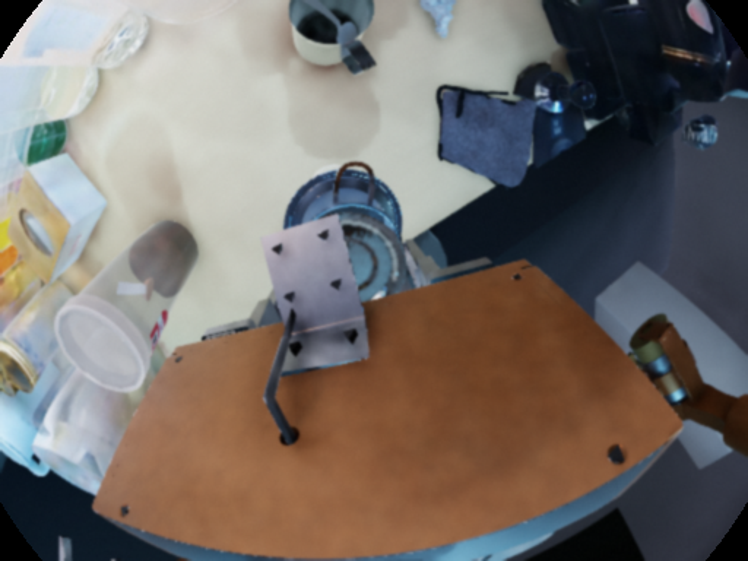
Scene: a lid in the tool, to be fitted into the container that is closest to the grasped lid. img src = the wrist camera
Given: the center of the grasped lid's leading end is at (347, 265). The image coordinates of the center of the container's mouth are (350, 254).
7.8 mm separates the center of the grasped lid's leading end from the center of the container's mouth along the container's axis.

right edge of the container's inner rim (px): (398, 242)
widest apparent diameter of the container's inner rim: 99 px
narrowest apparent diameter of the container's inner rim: 87 px
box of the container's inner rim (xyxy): [301, 206, 398, 295]
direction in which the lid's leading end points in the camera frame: [-0.07, -0.49, 0.87]
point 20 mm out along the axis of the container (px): (354, 269)
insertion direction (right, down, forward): [-0.18, -0.52, 0.83]

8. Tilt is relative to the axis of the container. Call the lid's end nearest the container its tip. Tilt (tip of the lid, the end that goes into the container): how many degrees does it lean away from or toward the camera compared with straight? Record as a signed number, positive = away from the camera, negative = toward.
4°

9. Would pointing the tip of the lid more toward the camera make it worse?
No

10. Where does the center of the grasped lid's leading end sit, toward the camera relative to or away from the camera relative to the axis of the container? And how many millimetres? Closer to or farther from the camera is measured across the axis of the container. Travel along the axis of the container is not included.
away, 3.0 mm

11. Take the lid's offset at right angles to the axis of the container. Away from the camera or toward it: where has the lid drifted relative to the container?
Away from it

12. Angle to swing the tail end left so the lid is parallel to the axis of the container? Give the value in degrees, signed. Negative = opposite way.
-6

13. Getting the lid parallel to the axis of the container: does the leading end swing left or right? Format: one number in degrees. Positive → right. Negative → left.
-6
